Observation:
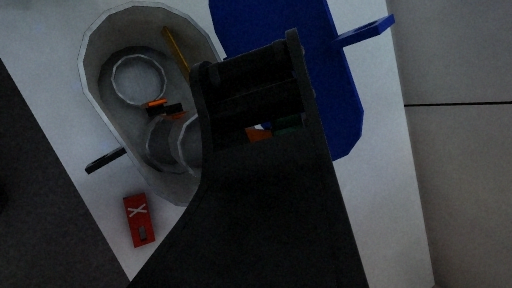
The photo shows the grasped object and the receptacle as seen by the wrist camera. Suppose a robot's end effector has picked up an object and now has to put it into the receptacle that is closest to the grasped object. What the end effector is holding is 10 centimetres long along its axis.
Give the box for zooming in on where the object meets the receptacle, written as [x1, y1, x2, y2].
[120, 60, 260, 200]
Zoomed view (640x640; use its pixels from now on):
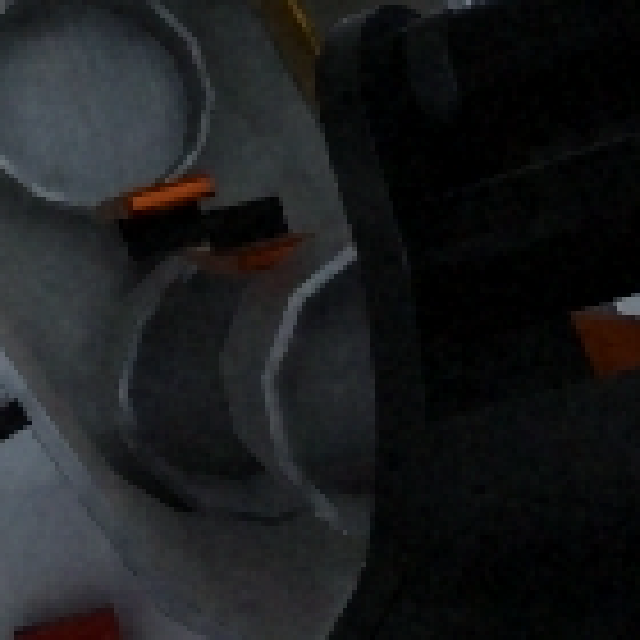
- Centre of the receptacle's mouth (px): (269, 386)
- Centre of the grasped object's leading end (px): (364, 368)
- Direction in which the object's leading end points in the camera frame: [-0.45, -0.09, 0.89]
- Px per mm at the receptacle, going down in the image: 4.7
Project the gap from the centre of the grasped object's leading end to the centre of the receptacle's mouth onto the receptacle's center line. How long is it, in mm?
Can't tell exactly when looking along the axis: probably 46 to 73 mm. A side view would help.
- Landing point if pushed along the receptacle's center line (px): (293, 344)
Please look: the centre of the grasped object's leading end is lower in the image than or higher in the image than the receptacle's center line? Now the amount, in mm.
Higher, 8.6 mm
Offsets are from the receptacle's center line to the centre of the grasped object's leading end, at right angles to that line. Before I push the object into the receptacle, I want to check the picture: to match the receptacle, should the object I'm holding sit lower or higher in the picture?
lower
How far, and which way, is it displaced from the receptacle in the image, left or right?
5.2 mm right
